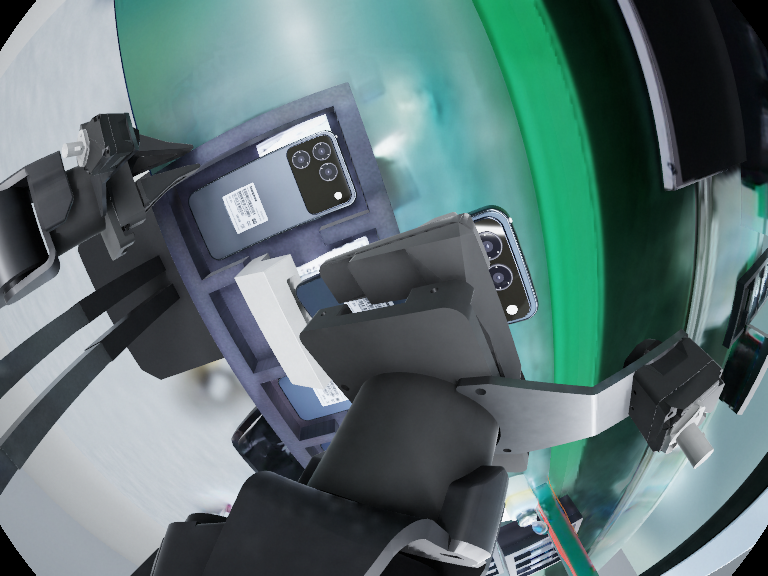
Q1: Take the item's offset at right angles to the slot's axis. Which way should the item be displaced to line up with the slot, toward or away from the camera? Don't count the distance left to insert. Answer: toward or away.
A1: away
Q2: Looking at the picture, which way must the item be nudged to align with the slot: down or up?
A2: Up
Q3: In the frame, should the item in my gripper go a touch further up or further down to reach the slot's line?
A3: up
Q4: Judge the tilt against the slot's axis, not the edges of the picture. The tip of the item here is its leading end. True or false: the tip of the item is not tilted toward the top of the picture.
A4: True
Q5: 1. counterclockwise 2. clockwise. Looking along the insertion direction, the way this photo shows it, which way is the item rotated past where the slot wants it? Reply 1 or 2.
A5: 1
